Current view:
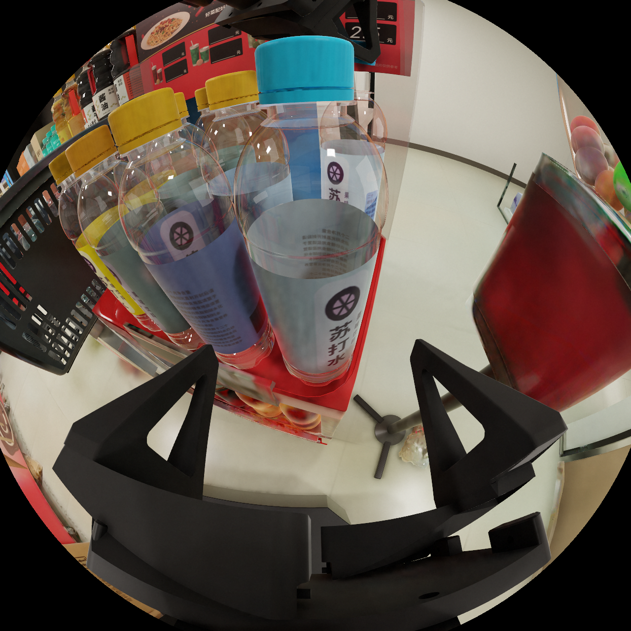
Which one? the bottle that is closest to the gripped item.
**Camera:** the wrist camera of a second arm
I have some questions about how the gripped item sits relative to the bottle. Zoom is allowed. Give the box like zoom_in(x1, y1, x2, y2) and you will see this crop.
zoom_in(300, 20, 400, 120)
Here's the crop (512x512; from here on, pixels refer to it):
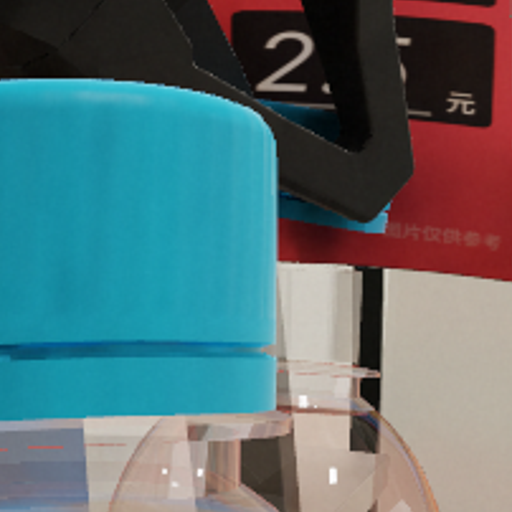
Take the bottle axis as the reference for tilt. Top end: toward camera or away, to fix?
away
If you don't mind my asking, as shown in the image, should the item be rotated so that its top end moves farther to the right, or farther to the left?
Its top end should move 8° farther to the left.
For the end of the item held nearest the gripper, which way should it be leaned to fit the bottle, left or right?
left
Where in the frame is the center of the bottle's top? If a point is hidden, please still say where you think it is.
[284, 265]
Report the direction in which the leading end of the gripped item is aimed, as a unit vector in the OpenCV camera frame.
[-0.09, 0.38, 0.92]
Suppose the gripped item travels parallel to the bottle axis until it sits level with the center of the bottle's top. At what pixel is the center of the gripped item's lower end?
[290, 267]
